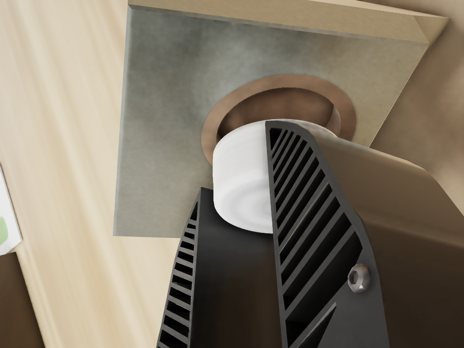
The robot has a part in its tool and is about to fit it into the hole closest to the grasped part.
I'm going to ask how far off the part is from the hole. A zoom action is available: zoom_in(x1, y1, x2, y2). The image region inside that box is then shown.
zoom_in(100, 0, 370, 270)
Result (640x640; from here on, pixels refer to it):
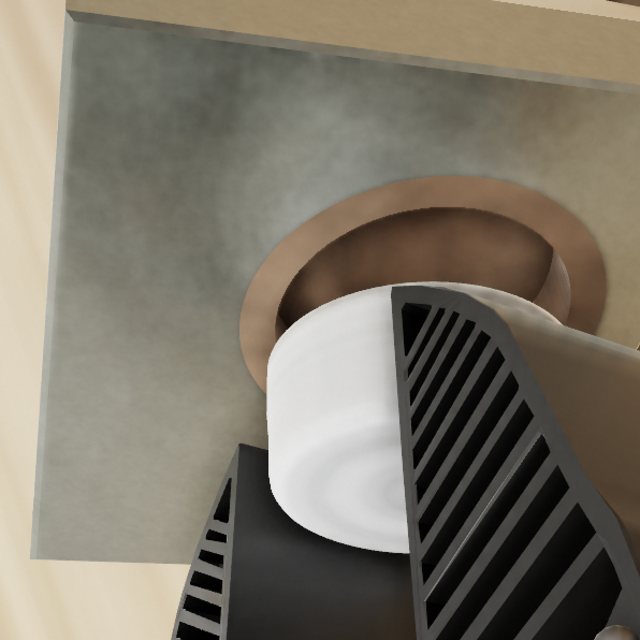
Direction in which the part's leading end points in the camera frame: [0.01, -0.86, 0.52]
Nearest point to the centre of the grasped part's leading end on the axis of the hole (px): [437, 386]
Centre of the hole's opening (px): [423, 322]
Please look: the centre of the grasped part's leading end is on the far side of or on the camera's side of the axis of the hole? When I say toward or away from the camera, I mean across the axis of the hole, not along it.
Camera's side
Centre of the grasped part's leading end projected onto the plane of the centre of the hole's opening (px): [407, 310]
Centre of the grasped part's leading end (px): [421, 374]
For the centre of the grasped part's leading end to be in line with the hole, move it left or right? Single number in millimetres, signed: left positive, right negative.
-1.3
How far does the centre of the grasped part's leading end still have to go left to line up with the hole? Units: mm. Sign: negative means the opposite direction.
-1.3
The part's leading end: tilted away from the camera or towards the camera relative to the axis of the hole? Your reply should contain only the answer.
Towards
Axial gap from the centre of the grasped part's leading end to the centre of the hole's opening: 9.2 mm
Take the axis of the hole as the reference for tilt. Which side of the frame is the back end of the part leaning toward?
Left
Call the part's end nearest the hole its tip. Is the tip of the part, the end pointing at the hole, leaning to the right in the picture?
Yes
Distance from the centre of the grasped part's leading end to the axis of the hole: 2.8 mm
